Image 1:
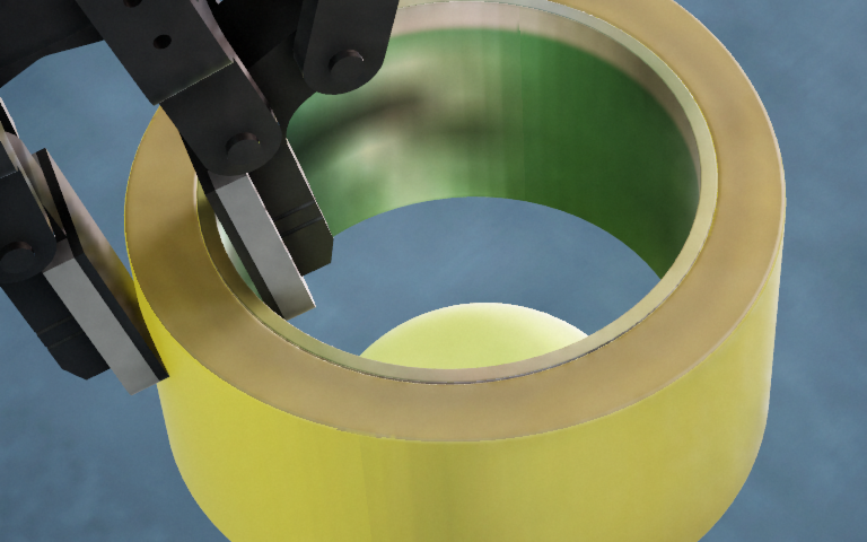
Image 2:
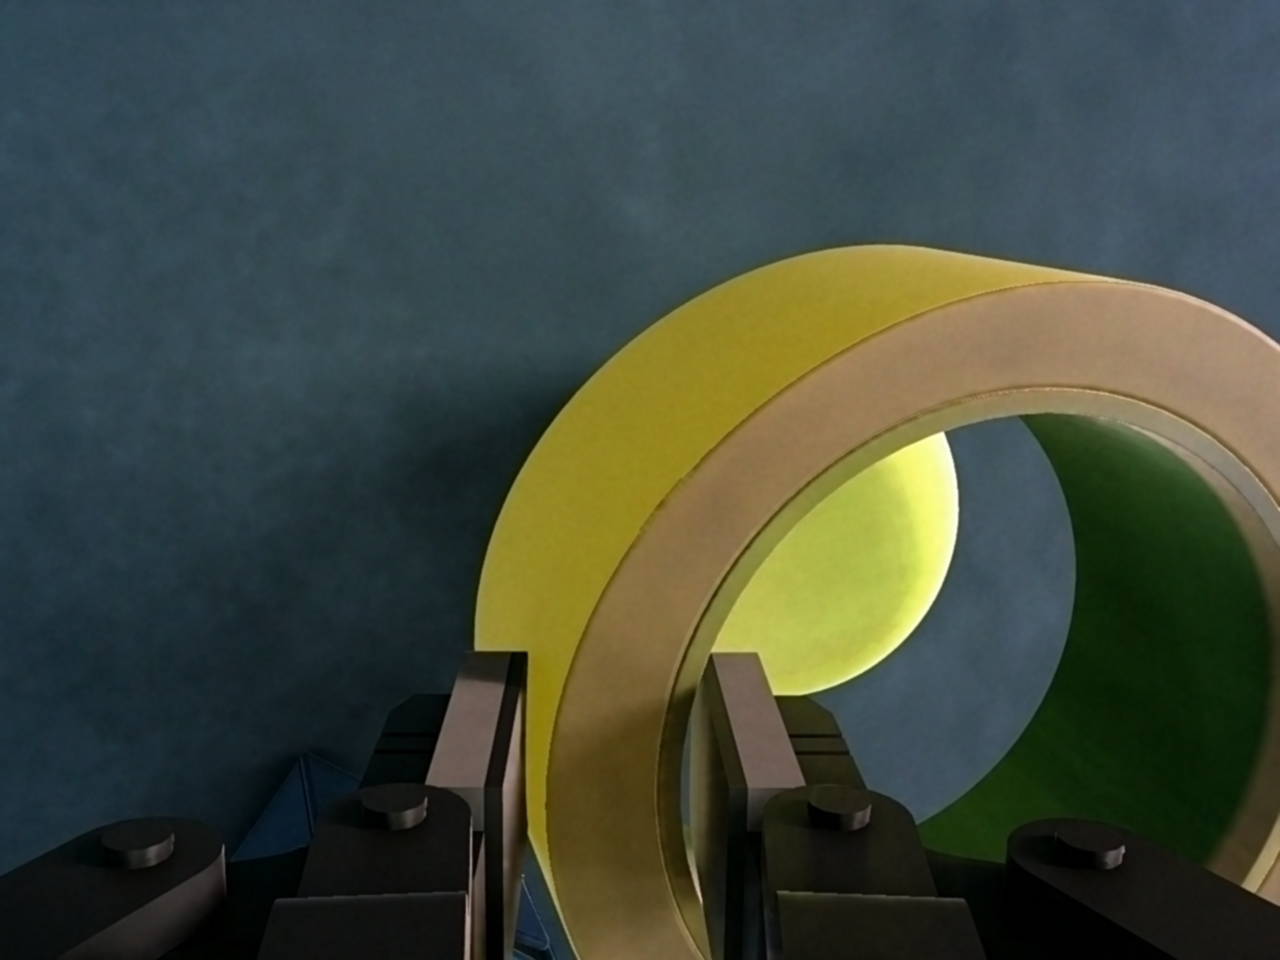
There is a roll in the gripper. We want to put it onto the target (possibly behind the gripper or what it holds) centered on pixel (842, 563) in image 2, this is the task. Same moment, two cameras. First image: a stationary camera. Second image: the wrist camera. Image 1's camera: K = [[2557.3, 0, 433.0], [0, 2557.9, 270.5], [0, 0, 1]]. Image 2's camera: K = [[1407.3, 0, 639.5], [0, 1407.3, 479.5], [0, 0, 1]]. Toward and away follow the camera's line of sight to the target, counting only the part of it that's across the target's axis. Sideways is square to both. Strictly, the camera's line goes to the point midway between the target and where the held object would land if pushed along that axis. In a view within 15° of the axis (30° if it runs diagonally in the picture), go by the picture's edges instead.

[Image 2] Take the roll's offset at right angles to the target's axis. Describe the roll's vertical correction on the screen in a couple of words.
Move it up
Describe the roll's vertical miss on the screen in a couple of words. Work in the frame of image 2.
Too far down
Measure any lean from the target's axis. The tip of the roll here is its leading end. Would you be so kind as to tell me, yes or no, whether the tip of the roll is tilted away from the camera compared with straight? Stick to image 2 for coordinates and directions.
Yes
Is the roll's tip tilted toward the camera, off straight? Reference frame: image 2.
No.
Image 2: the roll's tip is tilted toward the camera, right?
no
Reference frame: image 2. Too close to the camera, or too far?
Too close.
